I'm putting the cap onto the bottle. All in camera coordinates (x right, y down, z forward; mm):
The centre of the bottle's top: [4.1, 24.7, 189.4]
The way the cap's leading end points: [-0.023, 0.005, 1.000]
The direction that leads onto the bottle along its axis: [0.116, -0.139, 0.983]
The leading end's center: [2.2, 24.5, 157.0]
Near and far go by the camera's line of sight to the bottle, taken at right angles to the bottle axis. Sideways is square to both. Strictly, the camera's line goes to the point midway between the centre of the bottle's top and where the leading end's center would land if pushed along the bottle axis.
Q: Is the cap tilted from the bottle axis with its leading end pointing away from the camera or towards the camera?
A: Away
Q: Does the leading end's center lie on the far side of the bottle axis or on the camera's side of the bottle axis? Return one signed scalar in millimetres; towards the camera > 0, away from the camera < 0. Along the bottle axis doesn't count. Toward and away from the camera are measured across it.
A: 5
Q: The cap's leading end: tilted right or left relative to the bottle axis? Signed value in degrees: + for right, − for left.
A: -4.8
